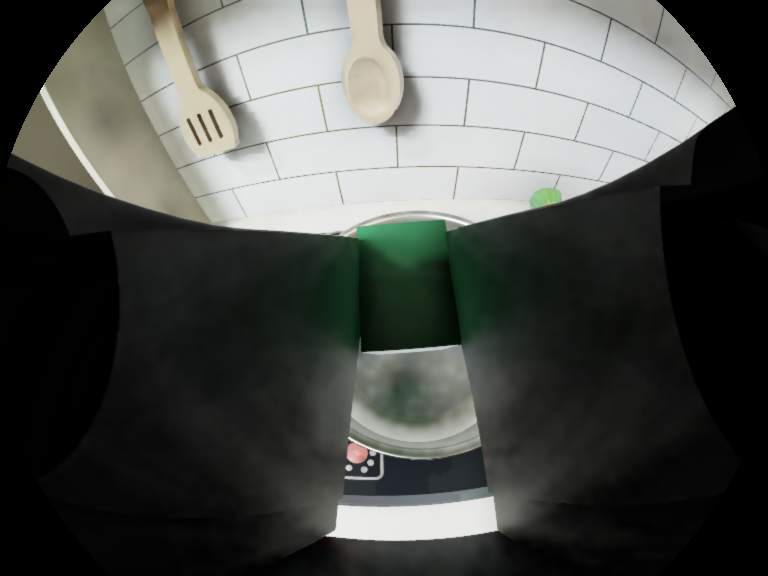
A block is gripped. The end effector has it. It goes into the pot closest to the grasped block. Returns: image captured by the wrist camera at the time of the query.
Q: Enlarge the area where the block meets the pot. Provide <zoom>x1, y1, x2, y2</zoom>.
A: <zoom>200, 90, 660, 550</zoom>
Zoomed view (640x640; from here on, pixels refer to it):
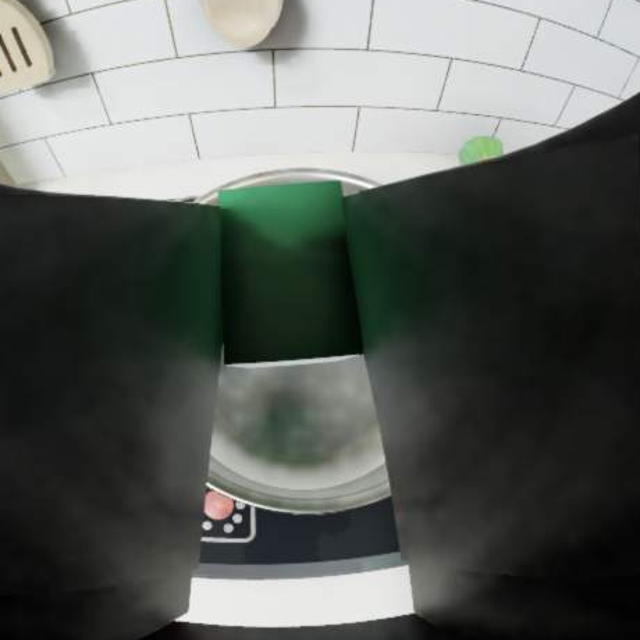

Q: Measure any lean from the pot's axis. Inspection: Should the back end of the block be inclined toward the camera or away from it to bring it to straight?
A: The back end should be inclined 16° away from the camera.

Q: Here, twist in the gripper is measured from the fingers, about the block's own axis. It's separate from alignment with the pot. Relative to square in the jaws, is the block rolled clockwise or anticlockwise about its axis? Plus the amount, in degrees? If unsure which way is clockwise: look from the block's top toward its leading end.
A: Anticlockwise, 1 deg

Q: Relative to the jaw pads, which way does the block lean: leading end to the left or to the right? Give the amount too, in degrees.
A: Left, 1 deg
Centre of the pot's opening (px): (310, 306)
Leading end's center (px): (287, 303)
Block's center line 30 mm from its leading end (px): (287, 277)
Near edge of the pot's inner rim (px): (292, 503)
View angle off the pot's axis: 26 deg
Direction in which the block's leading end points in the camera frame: [0.08, 0.26, 0.96]
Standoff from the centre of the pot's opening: 0.5 cm
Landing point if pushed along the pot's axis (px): (287, 311)
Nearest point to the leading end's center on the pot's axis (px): (311, 299)
